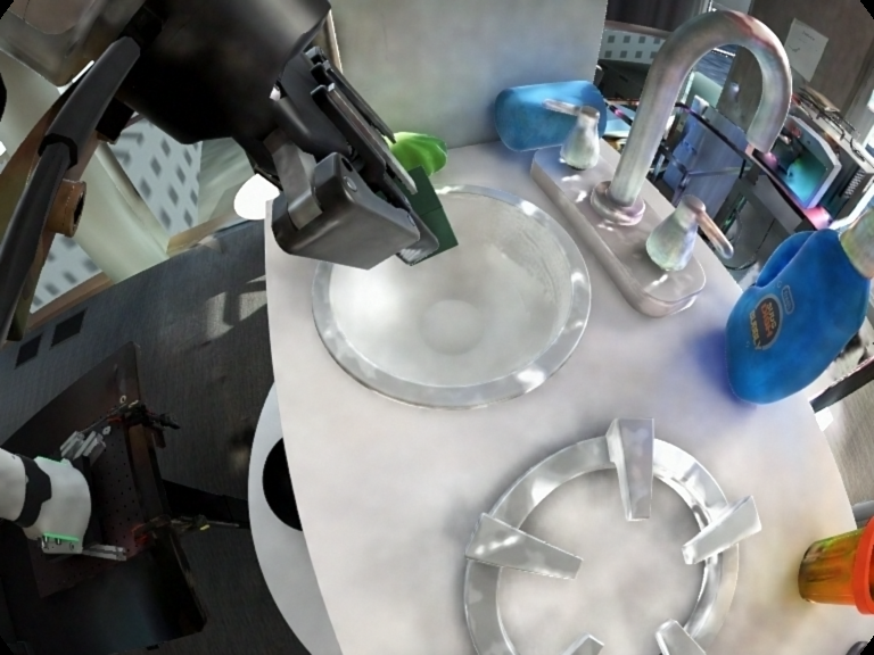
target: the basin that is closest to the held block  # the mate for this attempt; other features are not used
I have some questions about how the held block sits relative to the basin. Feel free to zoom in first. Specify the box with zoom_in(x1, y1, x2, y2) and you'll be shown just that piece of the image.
zoom_in(190, 80, 600, 490)
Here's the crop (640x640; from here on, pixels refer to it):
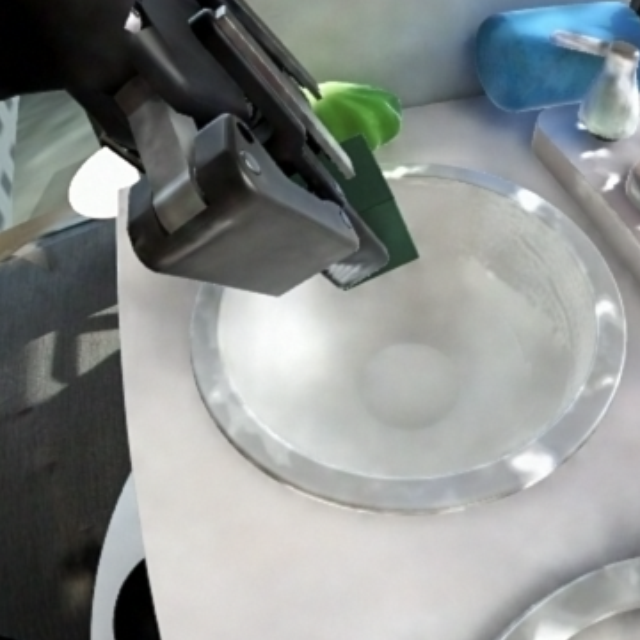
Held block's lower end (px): (367, 240)
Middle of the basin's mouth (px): (407, 295)
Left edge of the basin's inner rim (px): (219, 308)
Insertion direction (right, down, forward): [0.04, 0.51, 0.86]
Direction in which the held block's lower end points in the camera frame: [0.28, 0.35, 0.89]
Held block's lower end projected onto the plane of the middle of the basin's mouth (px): (368, 253)

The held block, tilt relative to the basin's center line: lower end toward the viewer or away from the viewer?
Away

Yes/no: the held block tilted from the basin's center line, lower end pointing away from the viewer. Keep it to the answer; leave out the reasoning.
Yes

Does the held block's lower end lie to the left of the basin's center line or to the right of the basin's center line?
Left

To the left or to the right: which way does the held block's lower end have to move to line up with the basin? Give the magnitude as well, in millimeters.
13.6 mm right

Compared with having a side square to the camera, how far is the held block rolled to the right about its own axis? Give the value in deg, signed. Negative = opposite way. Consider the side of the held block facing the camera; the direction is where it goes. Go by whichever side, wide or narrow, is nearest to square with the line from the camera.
-4.6

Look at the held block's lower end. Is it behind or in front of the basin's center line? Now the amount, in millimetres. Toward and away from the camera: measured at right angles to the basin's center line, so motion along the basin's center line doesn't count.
23.0 mm behind

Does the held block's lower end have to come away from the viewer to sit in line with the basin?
No
